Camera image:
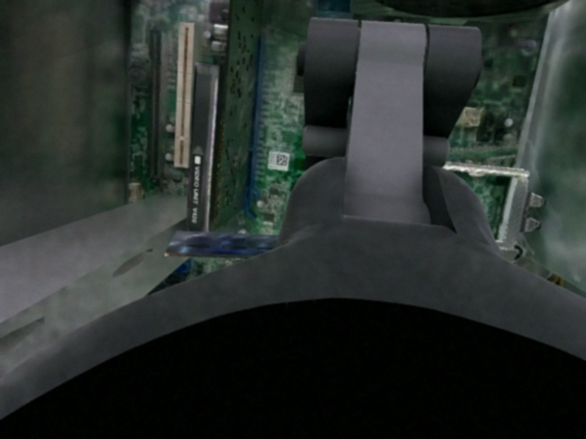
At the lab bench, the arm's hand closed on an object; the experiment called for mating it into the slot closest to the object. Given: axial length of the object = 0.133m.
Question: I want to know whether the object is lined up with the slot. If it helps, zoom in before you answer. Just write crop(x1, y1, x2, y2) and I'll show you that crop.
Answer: crop(100, 120, 350, 370)
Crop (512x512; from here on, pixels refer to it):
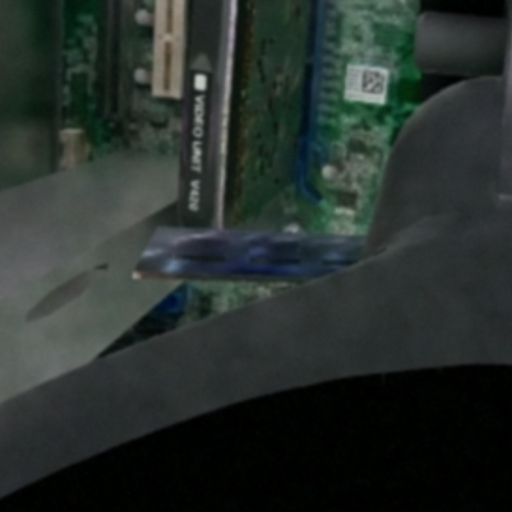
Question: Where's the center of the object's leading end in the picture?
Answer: [146, 250]
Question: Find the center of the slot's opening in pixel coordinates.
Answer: [71, 289]
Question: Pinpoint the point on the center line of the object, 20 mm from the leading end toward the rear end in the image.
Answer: [253, 254]
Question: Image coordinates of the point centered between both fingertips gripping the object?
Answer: [495, 279]
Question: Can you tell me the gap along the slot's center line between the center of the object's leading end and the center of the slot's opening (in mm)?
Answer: 13.1
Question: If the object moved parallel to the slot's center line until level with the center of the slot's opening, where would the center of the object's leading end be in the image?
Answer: [80, 241]
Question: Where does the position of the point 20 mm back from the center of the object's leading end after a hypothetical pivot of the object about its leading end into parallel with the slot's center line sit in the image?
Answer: [249, 263]
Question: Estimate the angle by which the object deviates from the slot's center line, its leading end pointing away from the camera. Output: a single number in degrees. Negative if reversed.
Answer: -13
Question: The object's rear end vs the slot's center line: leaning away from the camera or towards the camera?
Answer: Away
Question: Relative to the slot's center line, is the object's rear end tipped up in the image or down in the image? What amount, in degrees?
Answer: 6 deg up
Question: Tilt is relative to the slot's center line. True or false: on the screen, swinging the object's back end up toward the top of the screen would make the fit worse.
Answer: True
